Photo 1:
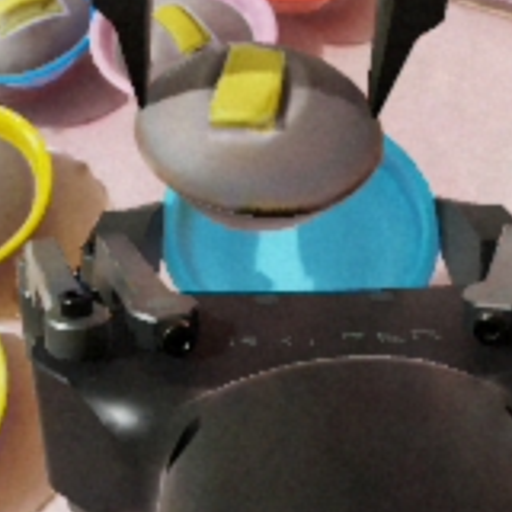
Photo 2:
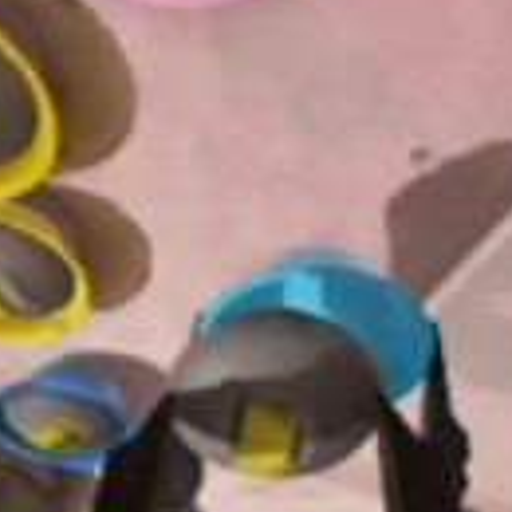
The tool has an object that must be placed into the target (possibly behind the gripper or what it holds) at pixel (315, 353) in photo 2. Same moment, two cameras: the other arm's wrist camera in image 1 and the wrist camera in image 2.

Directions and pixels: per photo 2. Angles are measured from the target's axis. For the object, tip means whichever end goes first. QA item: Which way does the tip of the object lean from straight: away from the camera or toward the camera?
The tip leans 13° away from the camera.

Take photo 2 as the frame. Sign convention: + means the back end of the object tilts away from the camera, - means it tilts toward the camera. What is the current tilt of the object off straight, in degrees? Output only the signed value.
-13

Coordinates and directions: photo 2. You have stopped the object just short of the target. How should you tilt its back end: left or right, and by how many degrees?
Left, 3°

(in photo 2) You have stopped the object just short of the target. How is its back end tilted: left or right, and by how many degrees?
Right, 3°

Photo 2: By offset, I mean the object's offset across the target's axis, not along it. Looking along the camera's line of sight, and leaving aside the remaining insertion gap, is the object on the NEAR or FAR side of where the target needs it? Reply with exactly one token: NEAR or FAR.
NEAR

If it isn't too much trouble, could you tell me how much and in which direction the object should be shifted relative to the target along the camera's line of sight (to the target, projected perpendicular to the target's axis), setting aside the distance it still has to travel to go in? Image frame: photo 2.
7.4 mm away from the camera

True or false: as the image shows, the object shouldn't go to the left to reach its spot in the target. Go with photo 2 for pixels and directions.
True

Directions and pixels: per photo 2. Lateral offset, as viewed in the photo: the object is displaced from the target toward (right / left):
Left

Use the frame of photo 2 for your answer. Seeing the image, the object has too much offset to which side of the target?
The left
